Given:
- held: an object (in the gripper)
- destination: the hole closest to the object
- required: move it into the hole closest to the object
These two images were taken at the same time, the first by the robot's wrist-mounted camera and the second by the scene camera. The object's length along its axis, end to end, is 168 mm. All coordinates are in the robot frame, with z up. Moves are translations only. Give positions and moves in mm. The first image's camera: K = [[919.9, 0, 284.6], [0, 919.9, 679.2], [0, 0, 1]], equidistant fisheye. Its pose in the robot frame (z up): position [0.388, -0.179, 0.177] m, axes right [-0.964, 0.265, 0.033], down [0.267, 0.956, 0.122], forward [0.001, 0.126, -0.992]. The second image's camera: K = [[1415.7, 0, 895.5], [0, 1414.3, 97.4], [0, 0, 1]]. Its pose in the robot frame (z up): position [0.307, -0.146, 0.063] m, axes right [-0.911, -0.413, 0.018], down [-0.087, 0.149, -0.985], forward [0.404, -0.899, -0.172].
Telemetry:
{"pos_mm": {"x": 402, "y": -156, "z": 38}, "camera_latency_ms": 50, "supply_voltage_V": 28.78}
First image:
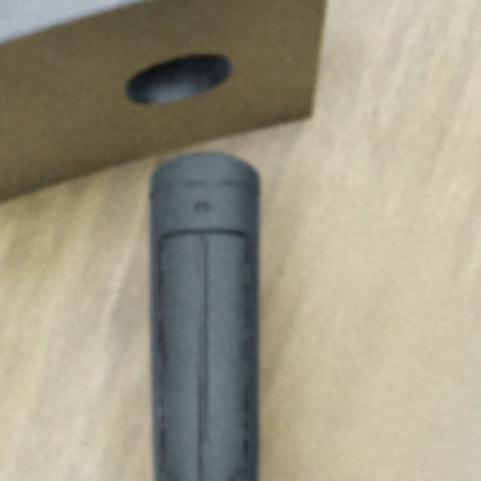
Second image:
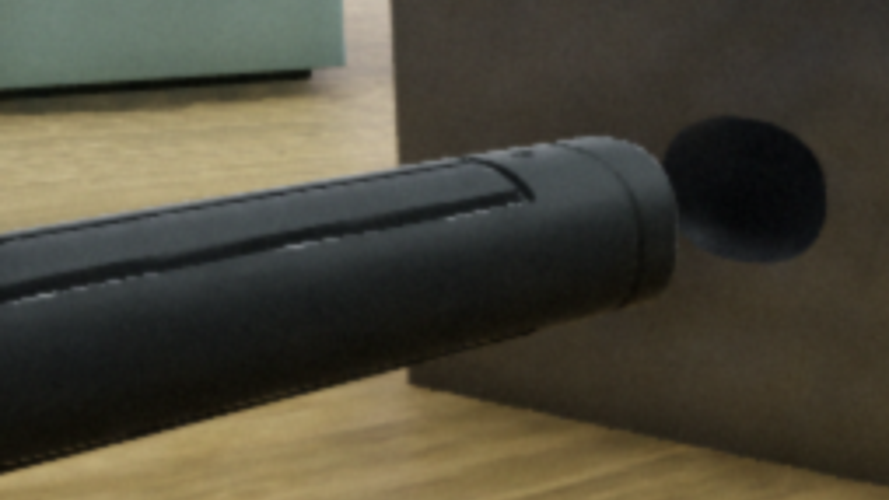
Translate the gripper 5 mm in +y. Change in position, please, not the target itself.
{"x": 0, "y": 5, "z": 0}
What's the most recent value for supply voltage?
28.78 V
